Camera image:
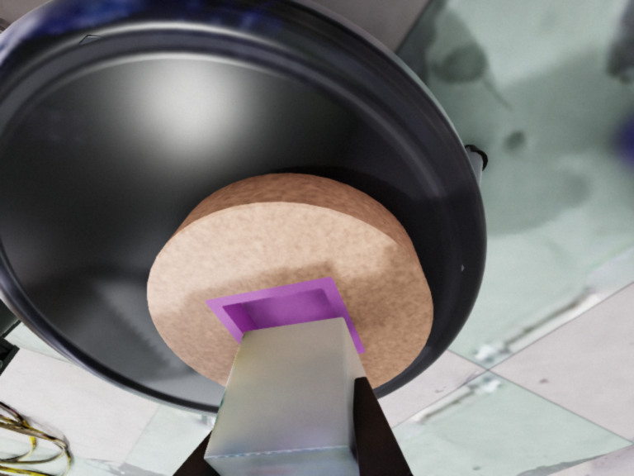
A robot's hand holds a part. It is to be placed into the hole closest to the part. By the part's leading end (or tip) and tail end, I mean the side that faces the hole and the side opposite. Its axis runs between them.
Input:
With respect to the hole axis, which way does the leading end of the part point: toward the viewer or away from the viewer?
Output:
Away
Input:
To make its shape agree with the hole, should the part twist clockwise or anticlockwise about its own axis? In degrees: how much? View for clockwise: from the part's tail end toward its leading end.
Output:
Anticlockwise, 2°
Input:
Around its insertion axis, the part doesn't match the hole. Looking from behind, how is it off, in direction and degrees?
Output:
Clockwise by 2°
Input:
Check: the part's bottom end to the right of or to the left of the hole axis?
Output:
Right
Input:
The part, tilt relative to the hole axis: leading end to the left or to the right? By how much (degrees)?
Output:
Right, 1°
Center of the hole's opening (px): (289, 327)
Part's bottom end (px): (307, 353)
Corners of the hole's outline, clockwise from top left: (222, 306), (323, 284), (351, 348), (261, 363)
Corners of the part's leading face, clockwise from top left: (244, 330), (345, 312), (365, 374), (276, 387)
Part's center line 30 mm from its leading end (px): (299, 435)
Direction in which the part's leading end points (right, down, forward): [0.05, -0.50, 0.87]
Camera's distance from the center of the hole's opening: 13.4 cm
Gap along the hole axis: 11.6 mm
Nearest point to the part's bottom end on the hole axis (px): (285, 352)
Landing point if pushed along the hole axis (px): (309, 329)
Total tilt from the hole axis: 4°
